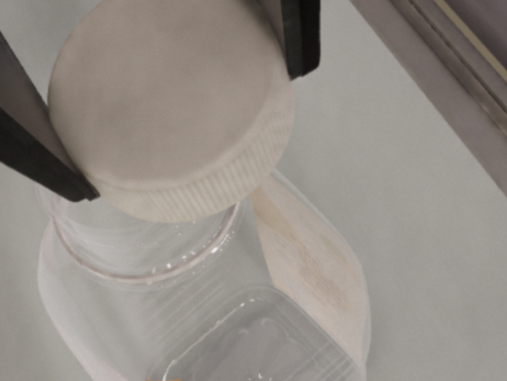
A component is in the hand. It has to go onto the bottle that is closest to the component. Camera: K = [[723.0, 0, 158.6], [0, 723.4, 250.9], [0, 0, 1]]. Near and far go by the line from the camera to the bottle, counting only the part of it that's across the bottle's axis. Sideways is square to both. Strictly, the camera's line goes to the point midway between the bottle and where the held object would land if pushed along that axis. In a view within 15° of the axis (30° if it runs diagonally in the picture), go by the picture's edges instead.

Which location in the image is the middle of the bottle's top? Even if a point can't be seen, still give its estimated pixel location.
(122, 151)
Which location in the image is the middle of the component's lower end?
(181, 117)
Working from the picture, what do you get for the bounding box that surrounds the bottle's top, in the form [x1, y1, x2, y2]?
[35, 75, 214, 235]
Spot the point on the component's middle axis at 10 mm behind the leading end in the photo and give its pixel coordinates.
(167, 91)
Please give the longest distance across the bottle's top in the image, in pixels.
187
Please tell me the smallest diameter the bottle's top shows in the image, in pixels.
150
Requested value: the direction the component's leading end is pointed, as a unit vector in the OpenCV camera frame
[0.29, 0.30, 0.91]
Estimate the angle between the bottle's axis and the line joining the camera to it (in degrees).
36
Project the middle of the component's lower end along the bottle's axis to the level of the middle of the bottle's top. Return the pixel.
(186, 131)
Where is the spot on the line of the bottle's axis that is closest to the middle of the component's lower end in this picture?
(115, 138)
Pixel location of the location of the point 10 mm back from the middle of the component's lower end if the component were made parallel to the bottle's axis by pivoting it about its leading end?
(169, 85)
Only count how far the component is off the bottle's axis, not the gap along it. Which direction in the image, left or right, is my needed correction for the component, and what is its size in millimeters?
Left, 13 mm
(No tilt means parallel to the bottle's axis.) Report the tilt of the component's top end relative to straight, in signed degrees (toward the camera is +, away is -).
+5°
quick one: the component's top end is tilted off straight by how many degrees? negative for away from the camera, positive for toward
+5°
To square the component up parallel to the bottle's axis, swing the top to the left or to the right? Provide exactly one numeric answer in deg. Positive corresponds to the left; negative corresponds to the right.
-4
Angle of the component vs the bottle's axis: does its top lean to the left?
Yes
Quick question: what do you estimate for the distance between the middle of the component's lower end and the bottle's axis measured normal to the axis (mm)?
13
